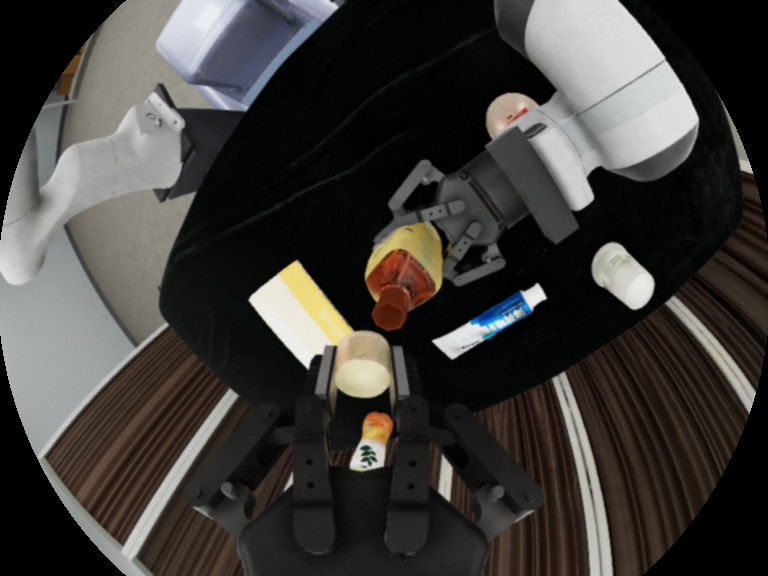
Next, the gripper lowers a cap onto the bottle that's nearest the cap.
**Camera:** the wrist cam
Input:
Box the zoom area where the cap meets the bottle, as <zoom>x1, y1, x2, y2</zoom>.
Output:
<zoom>300, 260, 420, 380</zoom>
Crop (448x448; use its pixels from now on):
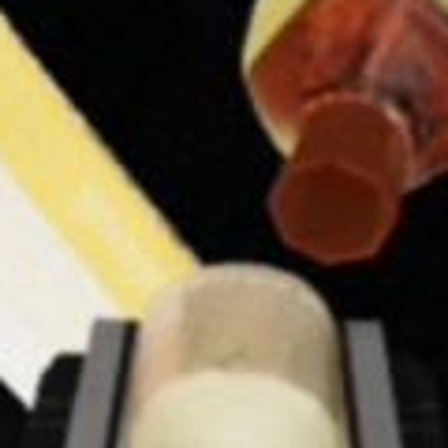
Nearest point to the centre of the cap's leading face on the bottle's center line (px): [286, 342]

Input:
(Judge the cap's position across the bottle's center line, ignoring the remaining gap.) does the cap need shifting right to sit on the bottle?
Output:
yes

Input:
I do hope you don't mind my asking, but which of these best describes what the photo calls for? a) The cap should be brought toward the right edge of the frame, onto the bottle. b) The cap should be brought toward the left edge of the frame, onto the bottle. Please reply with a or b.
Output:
a
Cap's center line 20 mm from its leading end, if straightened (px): [199, 425]

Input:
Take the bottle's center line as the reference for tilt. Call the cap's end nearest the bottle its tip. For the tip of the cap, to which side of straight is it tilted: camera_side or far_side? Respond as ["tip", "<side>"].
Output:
["tip", "far_side"]
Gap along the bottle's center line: 37 mm
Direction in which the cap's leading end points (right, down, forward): [-0.05, -0.44, 0.90]

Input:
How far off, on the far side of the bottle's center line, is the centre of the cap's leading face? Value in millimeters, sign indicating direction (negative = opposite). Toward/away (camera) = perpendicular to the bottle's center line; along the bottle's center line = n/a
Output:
3

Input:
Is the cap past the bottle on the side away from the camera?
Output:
Yes
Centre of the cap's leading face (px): [235, 336]
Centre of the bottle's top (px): [330, 211]

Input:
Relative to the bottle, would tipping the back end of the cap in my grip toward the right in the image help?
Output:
No
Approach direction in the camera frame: [0.20, -0.47, 0.86]
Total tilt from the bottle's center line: 14°
